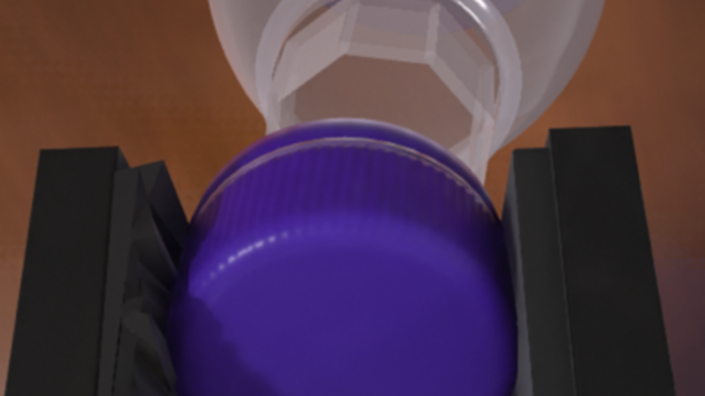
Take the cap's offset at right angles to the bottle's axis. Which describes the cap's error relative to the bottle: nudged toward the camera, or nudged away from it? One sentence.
It's nudged away from the camera.
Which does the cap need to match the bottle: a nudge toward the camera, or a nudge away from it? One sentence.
It needs a nudge toward the camera.
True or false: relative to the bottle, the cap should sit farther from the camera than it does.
False
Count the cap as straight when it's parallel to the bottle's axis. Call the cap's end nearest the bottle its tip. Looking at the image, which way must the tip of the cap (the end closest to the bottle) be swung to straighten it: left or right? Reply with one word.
right
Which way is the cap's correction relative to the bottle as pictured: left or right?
Right
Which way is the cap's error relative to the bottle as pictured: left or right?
Left
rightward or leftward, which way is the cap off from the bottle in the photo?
leftward
